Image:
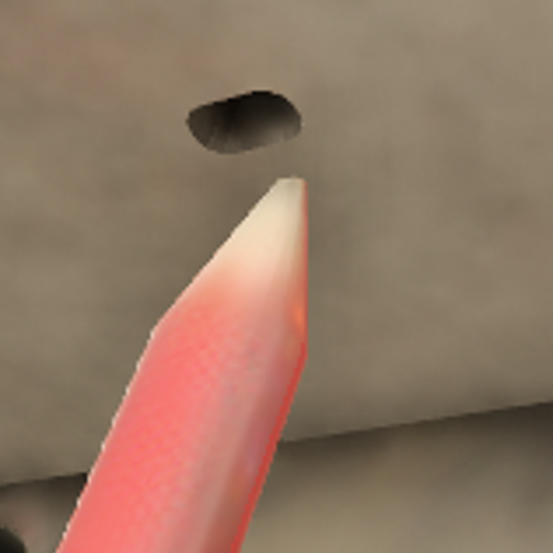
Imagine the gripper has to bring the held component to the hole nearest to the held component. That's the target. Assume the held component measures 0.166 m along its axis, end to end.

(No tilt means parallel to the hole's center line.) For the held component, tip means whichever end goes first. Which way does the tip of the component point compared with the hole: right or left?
Right
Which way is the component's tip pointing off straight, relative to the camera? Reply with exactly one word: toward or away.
toward
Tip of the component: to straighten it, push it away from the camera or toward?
Away
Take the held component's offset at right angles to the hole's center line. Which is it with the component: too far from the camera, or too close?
Too close to the camera, 4.4 mm.
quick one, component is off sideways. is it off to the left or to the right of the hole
to the right
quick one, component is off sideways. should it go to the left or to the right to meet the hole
to the left
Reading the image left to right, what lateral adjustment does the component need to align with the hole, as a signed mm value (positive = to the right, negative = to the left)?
-5.3 mm
